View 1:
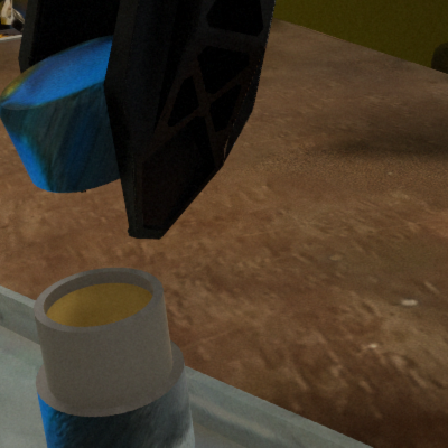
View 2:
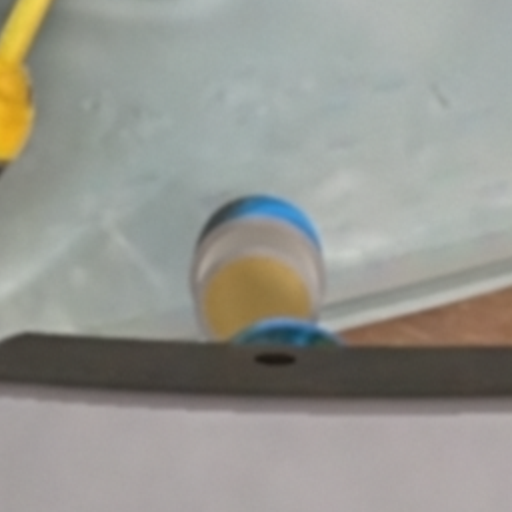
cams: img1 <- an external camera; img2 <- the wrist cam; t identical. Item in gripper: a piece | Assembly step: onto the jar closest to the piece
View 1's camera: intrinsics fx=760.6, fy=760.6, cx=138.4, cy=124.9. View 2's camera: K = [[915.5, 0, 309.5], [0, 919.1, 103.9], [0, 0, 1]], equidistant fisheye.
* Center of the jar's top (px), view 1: [98, 297]
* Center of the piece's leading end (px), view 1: [105, 148]
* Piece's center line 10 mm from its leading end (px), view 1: [87, 107]
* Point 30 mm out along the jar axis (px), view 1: [76, 160]
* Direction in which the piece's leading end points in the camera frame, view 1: [0.36, 0.85, 0.39]
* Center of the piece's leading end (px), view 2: [284, 407]
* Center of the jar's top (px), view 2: [257, 307]
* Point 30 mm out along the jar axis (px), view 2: [255, 364]
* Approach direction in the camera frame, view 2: [-0.05, -0.13, 0.99]
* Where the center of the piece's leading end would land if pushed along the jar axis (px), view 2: [281, 347]
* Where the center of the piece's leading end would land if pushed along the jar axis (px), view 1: [124, 274]

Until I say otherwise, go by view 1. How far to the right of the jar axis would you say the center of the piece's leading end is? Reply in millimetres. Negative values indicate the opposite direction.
6.2

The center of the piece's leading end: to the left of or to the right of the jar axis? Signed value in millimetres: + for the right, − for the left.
6.2

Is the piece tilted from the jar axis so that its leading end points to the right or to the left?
Right

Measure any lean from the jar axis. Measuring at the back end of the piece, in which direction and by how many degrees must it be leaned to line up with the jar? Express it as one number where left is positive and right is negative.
-15°

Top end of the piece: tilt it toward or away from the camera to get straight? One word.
away

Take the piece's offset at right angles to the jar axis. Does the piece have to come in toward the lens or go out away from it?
in

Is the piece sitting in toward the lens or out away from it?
out
